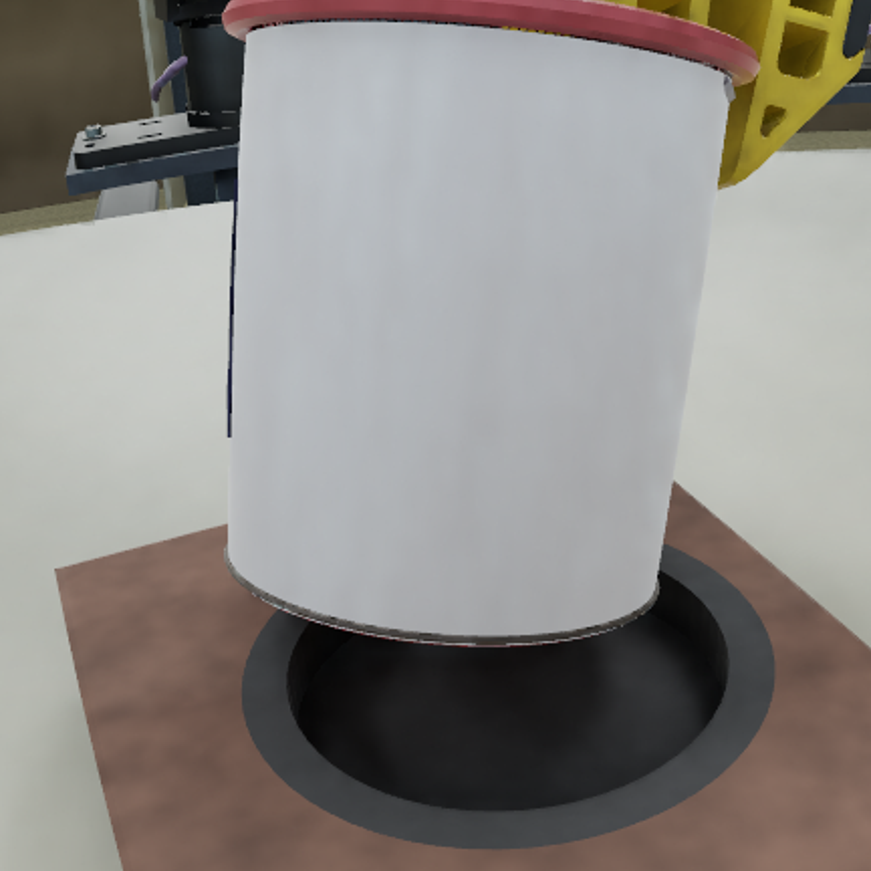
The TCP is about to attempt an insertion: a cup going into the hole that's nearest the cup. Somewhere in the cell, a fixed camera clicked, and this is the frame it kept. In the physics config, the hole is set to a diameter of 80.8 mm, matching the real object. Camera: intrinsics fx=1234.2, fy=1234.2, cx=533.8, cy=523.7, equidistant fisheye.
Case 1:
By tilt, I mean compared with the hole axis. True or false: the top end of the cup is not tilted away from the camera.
False
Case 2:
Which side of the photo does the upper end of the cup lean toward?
The right.
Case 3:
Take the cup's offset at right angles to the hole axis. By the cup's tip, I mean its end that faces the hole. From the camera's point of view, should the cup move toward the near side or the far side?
Toward the near side.
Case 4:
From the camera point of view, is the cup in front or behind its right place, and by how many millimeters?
Behind, 11.3 mm
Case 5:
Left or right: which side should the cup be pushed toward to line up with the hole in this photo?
right
